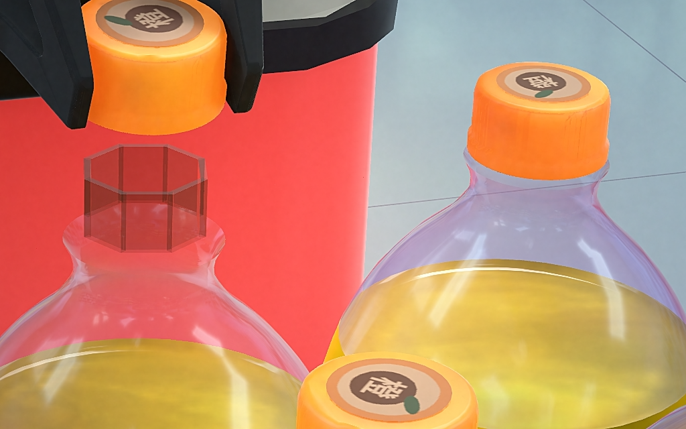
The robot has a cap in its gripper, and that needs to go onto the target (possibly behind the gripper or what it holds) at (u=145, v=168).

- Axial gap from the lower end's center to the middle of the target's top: 0.0160 m
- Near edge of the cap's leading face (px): (144, 135)
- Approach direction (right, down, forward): [-0.05, 0.90, 0.43]
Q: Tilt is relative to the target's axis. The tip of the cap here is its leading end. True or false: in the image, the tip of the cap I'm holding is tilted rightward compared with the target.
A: False
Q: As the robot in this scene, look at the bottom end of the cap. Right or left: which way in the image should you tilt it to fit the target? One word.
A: right
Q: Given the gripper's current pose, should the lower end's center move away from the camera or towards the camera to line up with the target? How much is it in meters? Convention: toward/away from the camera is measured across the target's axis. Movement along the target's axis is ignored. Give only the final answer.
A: 0.0005 m towards
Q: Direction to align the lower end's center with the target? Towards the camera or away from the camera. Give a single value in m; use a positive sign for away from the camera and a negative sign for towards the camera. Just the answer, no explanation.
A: -0.0005
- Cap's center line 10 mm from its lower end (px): (148, 49)
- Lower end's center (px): (145, 93)
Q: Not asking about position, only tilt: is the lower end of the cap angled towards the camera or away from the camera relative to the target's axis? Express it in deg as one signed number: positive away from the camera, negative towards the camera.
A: 7
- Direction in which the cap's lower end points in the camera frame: [-0.09, 0.84, 0.54]
